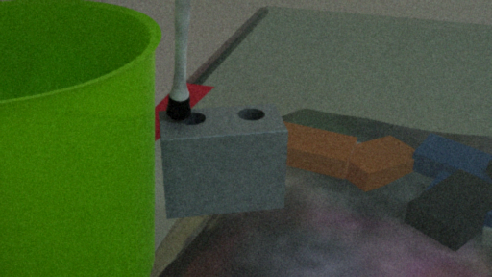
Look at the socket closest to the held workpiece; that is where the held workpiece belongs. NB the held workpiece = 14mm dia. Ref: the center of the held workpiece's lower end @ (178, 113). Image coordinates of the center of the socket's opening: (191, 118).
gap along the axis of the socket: 3 mm
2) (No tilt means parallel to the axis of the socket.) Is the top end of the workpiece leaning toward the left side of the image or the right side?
Right side
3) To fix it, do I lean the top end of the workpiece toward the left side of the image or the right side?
Left side
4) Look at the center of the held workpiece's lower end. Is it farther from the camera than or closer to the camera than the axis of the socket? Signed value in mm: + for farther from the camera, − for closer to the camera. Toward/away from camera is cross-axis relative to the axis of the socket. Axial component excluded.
1
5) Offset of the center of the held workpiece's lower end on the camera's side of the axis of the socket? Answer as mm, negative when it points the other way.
-1
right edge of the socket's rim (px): (205, 117)
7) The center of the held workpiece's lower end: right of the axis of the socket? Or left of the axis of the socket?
left
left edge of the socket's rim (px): (177, 119)
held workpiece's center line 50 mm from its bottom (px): (181, 37)
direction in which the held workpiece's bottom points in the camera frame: [-0.11, 0.73, 0.68]
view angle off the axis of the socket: 63°
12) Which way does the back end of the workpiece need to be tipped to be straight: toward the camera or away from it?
The back end needs to be tipped away from the camera.
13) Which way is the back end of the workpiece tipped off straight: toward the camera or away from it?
The back end is tipped toward the camera.
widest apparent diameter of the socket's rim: 28 px
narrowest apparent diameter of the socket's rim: 13 px
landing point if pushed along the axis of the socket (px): (178, 117)
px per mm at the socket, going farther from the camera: 0.8
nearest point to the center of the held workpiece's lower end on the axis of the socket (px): (191, 113)
